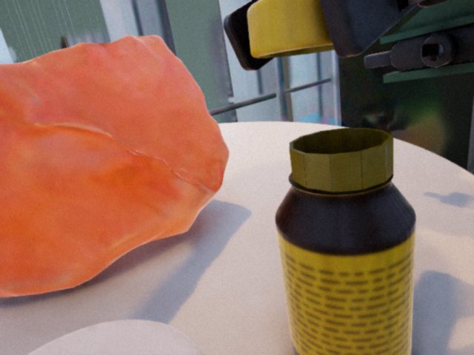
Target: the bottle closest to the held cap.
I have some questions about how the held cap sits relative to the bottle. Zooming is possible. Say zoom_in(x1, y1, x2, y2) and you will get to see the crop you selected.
zoom_in(190, 0, 460, 270)
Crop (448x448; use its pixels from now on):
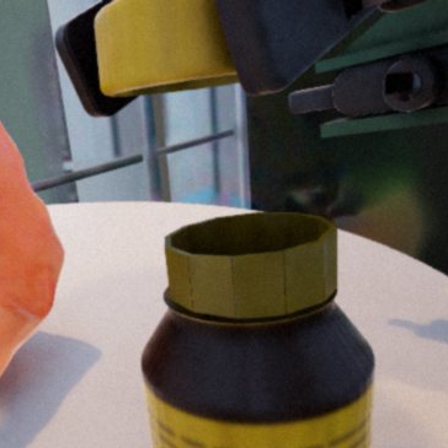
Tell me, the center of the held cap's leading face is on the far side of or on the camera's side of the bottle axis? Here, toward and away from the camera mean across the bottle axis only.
far side
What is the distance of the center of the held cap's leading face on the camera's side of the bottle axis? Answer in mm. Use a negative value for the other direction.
-4
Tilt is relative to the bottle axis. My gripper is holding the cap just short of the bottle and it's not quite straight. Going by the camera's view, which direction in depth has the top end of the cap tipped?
Away from the camera
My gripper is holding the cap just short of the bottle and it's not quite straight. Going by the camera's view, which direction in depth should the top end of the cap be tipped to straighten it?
Toward the camera
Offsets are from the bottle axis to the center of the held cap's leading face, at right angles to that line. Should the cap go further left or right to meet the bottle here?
right
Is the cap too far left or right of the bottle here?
left
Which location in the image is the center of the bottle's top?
[245, 231]
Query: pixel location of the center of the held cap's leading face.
[201, 85]
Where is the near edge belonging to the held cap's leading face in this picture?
[197, 79]
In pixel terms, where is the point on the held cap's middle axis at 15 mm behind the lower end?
[196, 6]
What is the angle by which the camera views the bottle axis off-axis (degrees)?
75 deg
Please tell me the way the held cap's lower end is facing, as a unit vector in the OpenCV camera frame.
[0.13, 0.95, 0.28]
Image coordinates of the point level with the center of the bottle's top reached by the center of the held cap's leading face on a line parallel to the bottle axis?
[211, 229]
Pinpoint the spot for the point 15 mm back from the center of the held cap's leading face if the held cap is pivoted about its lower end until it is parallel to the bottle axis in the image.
[195, 6]
